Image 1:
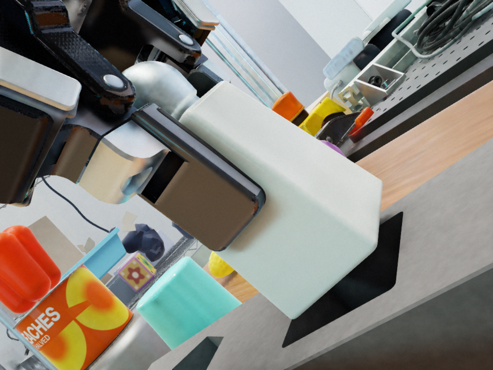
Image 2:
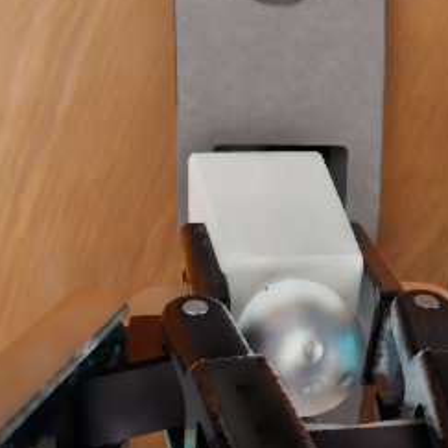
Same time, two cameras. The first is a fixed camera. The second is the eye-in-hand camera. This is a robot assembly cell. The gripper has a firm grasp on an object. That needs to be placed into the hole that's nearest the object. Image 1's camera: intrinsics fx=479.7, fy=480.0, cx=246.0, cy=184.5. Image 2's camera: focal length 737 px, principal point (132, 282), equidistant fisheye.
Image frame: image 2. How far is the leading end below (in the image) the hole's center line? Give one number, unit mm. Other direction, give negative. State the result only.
0
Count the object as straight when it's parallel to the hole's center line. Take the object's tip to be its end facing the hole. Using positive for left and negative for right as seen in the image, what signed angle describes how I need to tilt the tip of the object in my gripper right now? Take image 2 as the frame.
-4°
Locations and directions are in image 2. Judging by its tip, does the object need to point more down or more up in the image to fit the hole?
down
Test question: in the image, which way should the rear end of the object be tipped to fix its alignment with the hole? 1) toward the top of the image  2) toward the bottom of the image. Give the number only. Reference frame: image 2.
1
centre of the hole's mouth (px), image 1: (344, 276)
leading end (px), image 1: (340, 249)
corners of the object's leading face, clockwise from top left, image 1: (313, 250), (385, 181), (379, 248), (292, 323)
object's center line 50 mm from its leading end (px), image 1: (200, 144)
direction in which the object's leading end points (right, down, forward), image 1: [0.80, 0.60, 0.06]
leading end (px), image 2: (253, 212)
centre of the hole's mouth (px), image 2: (279, 211)
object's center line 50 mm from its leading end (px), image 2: (285, 306)
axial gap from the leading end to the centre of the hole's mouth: 4 mm
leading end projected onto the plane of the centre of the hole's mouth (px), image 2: (252, 208)
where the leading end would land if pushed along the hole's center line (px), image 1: (350, 260)
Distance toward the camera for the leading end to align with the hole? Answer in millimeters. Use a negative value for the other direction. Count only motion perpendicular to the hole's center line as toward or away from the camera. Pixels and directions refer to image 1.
6
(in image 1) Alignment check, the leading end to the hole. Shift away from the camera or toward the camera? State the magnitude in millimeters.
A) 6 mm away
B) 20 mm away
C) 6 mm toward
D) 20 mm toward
C
